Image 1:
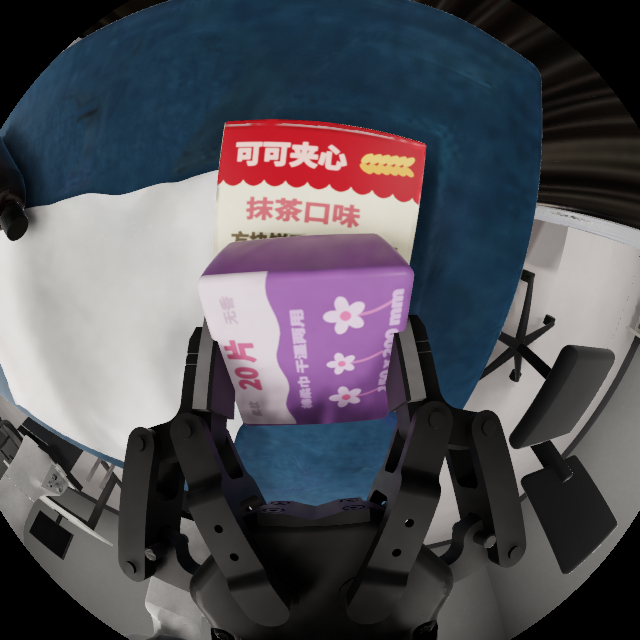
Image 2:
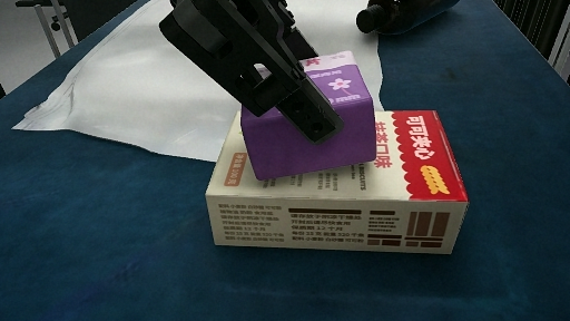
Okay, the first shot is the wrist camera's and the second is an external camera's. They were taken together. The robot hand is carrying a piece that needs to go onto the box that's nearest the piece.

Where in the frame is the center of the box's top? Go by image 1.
(310, 276)
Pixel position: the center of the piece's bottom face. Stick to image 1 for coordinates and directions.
(306, 310)
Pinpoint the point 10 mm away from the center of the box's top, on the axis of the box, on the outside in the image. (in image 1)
(309, 282)
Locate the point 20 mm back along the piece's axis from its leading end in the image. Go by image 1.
(305, 334)
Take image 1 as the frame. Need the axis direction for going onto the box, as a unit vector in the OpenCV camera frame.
[-0.02, -0.43, 0.90]
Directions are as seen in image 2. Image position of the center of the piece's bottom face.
(308, 139)
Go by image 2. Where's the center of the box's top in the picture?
(332, 148)
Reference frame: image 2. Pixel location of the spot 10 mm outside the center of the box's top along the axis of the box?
(332, 135)
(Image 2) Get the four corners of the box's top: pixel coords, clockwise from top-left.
(236, 109), (437, 110), (471, 204), (201, 195)
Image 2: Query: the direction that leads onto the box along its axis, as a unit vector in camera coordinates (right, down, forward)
[0.06, 0.79, 0.60]
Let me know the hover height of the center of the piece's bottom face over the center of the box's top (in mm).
6
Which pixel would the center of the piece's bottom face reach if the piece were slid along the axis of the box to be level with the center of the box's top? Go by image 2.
(309, 147)
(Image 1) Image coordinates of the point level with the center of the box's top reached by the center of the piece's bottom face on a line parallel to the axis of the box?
(306, 305)
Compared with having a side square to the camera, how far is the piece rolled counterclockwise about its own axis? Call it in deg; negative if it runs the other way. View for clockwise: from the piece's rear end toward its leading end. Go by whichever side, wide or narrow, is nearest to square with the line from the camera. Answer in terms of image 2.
-0.7
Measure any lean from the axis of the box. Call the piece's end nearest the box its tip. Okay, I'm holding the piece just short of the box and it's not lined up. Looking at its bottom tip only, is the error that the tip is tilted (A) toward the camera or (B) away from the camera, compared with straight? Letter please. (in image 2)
B
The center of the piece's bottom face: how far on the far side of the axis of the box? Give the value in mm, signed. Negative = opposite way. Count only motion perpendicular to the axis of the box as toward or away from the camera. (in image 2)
+1
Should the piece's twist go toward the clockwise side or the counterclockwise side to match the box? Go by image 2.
clockwise
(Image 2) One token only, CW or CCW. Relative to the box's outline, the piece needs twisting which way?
CW
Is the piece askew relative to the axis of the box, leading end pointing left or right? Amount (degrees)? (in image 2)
7.4° right
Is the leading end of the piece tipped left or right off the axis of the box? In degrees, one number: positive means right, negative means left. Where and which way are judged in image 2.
+7.4
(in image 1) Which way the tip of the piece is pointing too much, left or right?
It points too much to the left.
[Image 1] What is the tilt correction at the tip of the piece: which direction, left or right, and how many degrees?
Right, 1.7°
